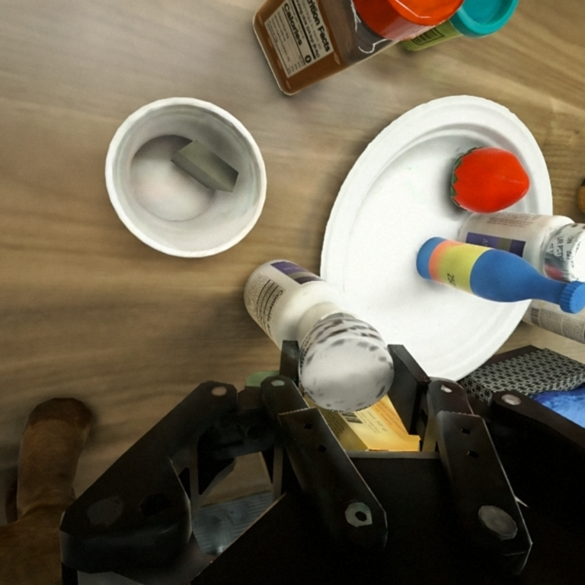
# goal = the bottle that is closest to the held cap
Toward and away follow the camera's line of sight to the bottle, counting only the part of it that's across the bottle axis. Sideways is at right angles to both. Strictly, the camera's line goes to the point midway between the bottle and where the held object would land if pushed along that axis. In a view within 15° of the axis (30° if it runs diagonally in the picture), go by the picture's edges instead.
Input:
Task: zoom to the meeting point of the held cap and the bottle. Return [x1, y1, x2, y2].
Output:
[270, 240, 450, 420]
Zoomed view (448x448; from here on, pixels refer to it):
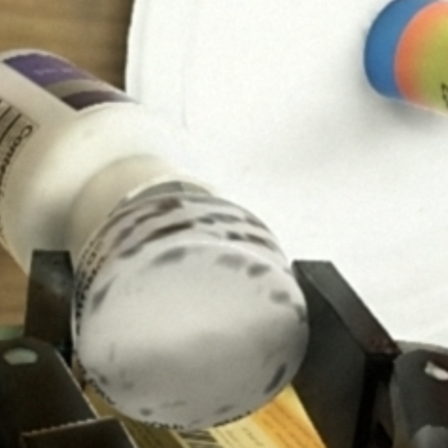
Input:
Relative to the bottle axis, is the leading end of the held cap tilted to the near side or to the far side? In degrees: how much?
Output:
13° to the far side
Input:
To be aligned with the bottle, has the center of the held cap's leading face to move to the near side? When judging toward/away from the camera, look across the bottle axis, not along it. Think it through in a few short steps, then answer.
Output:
Leading end at (179, 282), bottle at (165, 251)
Gap along the axis ≈ 11.3 mm
Pushed straight on, it lands at (149, 257)
Its miss has a component of 8.6 px to the near side
Scale that way ≈ 4.15 px/mm
Offset = 8.6 / 4.15 = 2.1 mm
=> No
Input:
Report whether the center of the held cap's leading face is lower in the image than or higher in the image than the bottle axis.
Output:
Lower
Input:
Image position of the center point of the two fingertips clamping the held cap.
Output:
(174, 299)
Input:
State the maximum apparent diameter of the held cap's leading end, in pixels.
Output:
213
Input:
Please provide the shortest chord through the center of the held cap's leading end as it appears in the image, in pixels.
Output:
179
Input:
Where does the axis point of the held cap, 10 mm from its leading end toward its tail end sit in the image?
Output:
(186, 315)
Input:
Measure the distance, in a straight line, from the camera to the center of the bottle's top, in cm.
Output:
18.0 cm
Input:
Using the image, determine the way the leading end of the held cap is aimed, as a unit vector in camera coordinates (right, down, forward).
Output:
[0.00, -0.40, 0.92]
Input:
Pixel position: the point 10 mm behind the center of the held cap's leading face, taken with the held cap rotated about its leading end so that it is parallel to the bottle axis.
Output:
(208, 307)
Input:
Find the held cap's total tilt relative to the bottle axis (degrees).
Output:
24
